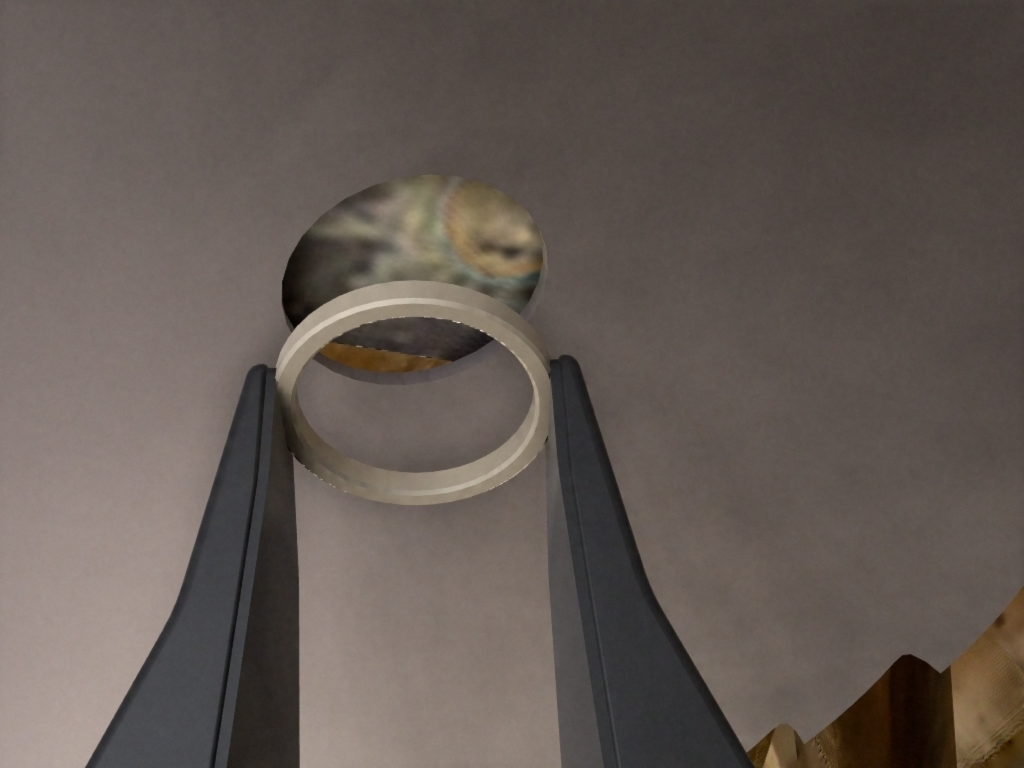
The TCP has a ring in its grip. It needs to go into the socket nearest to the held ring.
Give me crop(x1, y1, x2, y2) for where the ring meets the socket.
crop(90, 110, 670, 690)
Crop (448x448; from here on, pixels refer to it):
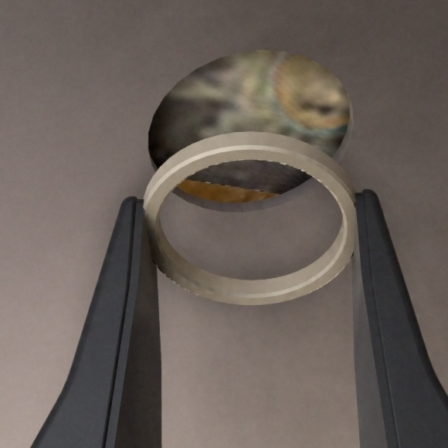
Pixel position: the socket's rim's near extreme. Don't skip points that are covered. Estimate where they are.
x=231, y=53
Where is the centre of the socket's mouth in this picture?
x=252, y=136
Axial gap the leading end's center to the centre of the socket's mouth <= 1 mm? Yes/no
No
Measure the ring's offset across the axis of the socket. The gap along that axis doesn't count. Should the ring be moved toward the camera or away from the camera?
toward the camera
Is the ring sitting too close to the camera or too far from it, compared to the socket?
Too far
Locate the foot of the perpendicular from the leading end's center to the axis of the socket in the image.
x=269, y=192
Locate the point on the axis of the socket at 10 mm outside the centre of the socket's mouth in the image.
x=266, y=182
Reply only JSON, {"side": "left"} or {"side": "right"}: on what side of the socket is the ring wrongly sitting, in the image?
{"side": "left"}
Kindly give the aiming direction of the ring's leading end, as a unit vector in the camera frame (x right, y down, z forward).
[-0.05, -0.68, 0.74]
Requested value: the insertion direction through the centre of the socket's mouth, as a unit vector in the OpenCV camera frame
[-0.24, -0.69, 0.68]
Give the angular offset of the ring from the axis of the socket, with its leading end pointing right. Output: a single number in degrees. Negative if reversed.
10.2
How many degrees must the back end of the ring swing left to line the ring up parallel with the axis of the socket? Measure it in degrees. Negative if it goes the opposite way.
-10.2
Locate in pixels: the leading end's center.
x=251, y=216
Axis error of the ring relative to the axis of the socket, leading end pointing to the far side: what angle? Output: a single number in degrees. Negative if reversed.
4.1
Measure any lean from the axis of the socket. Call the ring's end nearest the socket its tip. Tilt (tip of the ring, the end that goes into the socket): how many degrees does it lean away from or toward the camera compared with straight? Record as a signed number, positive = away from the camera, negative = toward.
4.1°
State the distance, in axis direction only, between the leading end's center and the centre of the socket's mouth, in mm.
12.1 mm
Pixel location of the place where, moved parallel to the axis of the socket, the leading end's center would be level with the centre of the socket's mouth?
x=237, y=160
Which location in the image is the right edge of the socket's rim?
x=353, y=109
